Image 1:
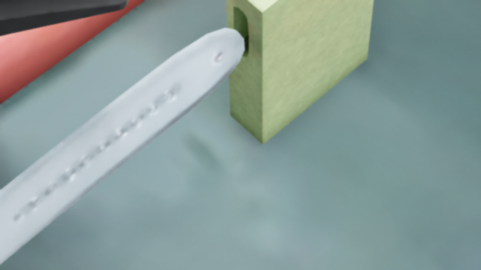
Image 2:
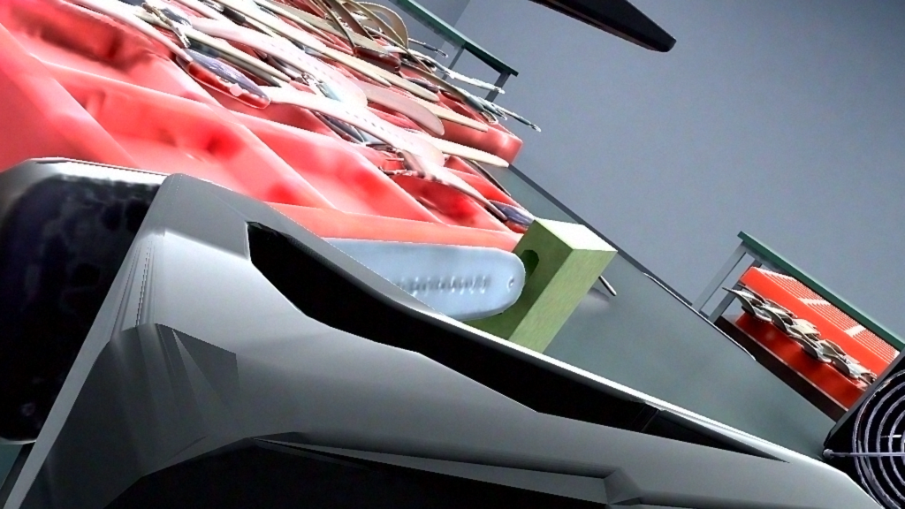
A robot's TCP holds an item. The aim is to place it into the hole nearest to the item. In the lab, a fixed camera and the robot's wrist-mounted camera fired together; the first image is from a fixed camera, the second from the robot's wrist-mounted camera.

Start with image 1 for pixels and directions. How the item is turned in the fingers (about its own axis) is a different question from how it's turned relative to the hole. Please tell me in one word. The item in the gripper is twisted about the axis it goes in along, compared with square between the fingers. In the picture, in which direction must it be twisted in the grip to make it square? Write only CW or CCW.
CW
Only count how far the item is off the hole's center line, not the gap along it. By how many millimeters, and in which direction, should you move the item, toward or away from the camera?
3.1 mm away from the camera
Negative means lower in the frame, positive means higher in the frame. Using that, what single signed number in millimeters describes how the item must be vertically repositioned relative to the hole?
+1.2 mm
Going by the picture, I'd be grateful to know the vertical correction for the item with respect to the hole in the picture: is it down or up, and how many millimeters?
Up, 1.2 mm
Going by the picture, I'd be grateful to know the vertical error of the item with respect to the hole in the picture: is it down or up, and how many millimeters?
Down, 1.2 mm
